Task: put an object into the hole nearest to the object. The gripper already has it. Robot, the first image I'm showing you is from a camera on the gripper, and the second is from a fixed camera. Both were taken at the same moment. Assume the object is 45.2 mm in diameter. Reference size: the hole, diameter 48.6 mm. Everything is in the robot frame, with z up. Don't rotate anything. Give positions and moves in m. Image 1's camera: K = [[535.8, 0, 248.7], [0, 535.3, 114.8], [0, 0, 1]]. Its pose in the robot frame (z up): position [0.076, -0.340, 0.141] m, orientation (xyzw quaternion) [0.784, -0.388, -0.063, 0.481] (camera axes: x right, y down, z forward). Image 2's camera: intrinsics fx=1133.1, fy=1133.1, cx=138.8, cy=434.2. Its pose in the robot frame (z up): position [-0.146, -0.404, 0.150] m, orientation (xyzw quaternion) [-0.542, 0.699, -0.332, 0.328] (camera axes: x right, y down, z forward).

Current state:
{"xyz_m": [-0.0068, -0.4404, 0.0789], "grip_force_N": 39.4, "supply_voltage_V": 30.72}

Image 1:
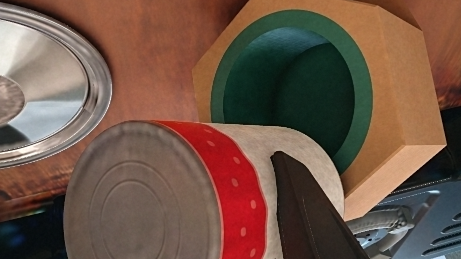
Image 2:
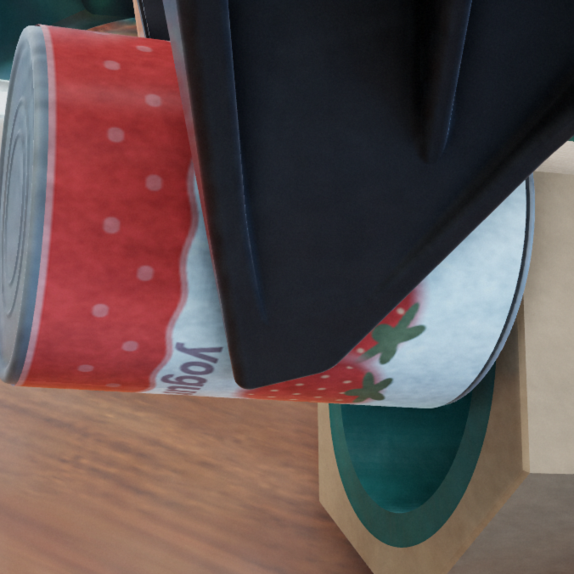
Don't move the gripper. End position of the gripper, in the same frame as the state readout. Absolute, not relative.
[-0.0068, -0.4404, 0.0789]

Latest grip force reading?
39.4 N
